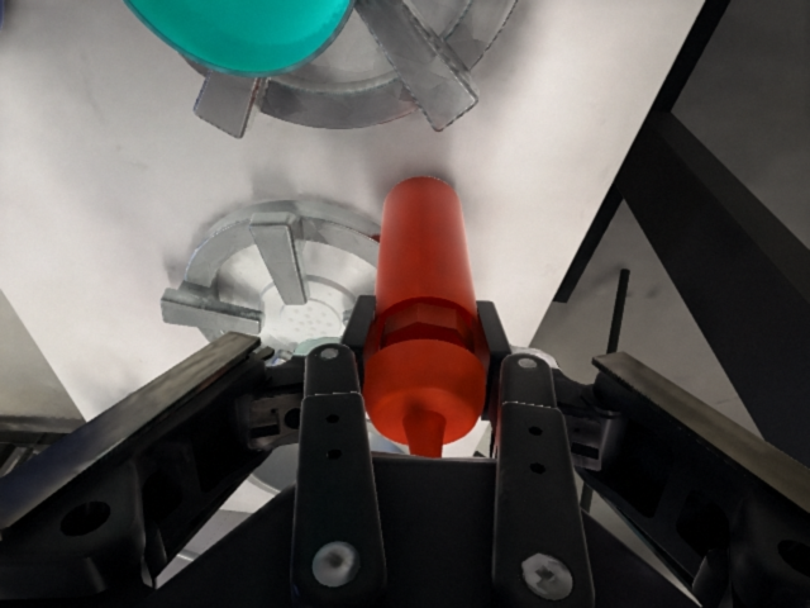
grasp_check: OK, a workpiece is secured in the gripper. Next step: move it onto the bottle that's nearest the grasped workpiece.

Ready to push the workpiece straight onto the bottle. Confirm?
Yes. It's lined up and straight, so push it straight on.
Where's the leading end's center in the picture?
[423, 381]
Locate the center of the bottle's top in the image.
[424, 355]
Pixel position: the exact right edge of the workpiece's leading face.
[486, 382]
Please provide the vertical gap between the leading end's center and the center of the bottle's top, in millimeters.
11 mm
